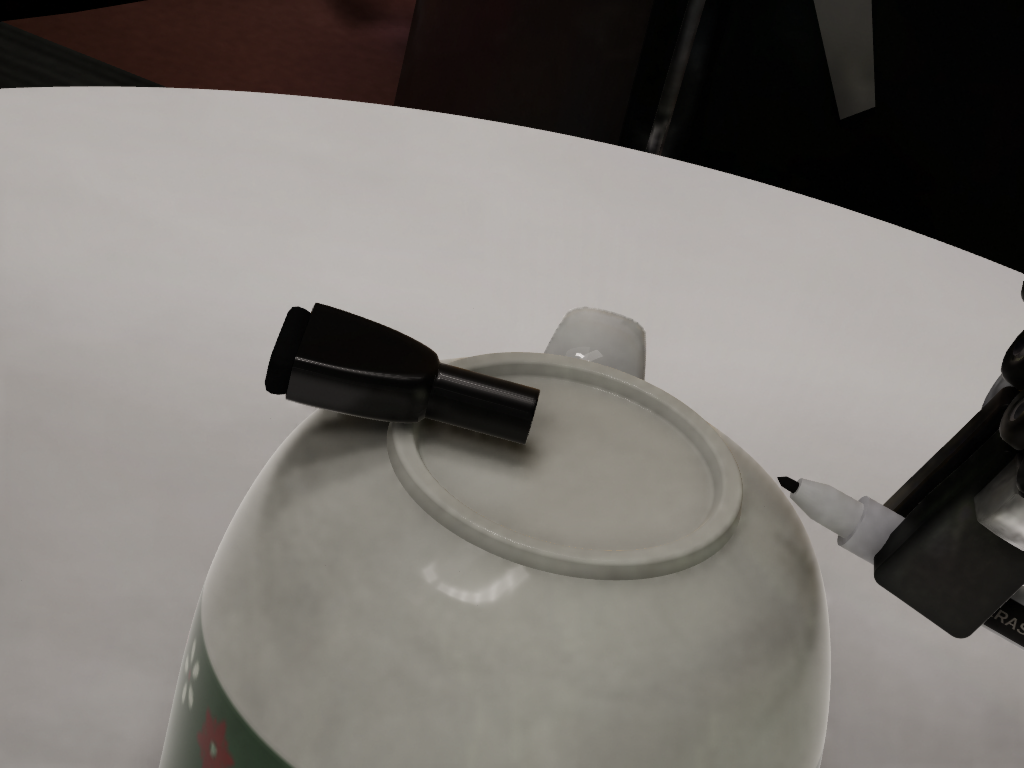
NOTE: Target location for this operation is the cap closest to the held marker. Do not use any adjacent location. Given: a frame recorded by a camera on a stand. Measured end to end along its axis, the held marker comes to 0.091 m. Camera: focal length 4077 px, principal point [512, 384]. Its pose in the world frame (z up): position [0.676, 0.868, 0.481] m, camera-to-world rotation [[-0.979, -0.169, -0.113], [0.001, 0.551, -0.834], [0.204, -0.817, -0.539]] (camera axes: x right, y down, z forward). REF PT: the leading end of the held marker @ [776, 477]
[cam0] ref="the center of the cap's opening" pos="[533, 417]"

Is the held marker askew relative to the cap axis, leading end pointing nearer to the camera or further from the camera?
nearer

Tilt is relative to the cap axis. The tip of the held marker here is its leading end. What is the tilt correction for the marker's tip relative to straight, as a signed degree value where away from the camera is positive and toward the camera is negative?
+12.7°

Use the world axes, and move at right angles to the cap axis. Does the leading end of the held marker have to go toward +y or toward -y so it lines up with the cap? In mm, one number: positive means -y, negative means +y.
-2.0

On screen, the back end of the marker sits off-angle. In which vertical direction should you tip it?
Up

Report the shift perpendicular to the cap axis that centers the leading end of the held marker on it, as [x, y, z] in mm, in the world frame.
[0.3, 2.0, 0.0]

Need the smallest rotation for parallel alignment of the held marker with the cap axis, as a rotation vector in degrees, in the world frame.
[3, 18, -3]

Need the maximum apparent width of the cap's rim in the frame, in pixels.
42

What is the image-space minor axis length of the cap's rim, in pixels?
1

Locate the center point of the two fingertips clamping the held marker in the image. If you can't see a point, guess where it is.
[916, 578]

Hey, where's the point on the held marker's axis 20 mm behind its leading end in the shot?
[871, 531]

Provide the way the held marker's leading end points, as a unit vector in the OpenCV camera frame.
[-0.85, -0.49, -0.19]

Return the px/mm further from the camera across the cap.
0.1

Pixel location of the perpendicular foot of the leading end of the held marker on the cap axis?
[775, 483]

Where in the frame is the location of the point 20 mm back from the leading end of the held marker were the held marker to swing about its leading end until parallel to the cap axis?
[886, 507]

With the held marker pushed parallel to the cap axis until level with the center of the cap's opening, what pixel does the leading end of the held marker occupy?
[534, 411]
